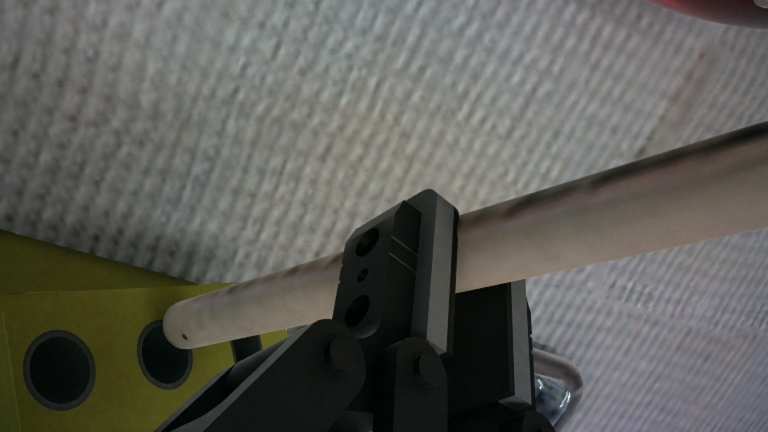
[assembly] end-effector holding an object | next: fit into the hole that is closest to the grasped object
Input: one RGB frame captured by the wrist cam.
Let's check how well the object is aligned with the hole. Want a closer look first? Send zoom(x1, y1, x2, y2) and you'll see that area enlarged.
zoom(90, 162, 360, 432)
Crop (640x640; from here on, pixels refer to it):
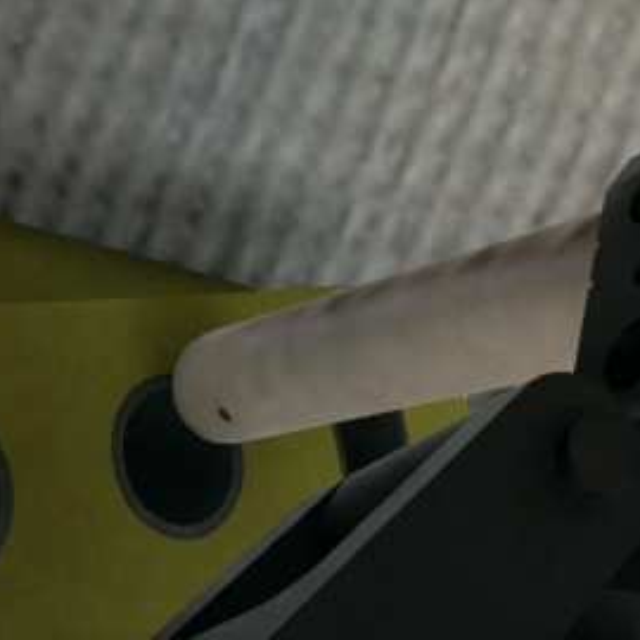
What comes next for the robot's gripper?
Tilt the object's tail end 2.7° toward the top of the picture and 16.4° away from the viewer, pivoting on its leading end. Shift the object 7 mm toward the bottom of the picture and 6 mm toward the viewer. Then guide it straight in.
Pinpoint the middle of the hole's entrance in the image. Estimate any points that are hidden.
[179, 456]
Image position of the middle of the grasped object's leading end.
[218, 388]
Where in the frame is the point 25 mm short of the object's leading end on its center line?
[311, 364]
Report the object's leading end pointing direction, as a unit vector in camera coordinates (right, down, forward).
[-0.66, 0.23, 0.72]
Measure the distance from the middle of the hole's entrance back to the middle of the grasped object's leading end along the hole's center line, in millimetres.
4
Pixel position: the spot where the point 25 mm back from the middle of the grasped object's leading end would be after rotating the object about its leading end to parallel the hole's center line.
[350, 341]
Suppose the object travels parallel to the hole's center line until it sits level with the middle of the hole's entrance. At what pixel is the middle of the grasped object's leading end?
[197, 395]
